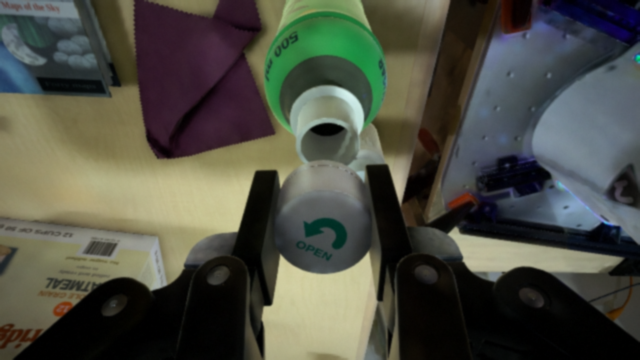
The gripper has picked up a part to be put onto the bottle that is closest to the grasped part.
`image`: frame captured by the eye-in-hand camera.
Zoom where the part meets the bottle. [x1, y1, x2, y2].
[230, 50, 470, 290]
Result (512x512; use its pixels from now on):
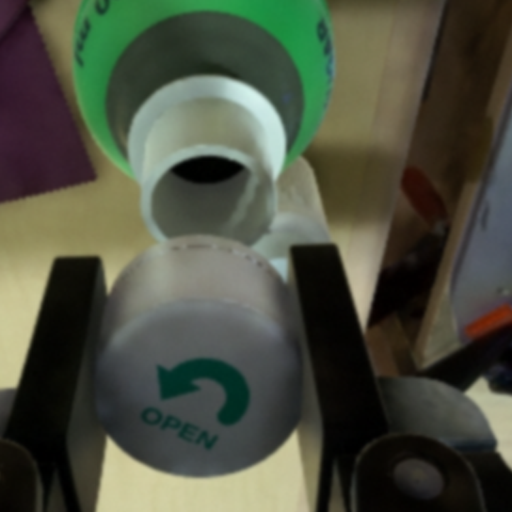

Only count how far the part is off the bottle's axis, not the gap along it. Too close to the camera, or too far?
Too far.

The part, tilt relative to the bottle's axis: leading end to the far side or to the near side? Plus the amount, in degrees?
far side, 15°

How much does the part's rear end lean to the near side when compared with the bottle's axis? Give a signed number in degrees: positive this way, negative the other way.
+15

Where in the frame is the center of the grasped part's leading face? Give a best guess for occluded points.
(199, 322)

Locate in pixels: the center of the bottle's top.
(208, 206)

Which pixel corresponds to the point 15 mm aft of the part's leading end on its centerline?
(199, 372)

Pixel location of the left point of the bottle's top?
(139, 208)

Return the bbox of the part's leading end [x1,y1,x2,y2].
[105, 234, 293, 399]

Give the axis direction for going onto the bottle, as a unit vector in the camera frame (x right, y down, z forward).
[0.00, -0.64, 0.77]

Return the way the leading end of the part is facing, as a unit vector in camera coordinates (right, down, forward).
[0.01, -0.42, 0.91]

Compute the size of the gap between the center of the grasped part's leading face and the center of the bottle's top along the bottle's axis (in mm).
23.7 mm

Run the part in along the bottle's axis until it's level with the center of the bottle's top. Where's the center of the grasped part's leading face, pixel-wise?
(198, 235)
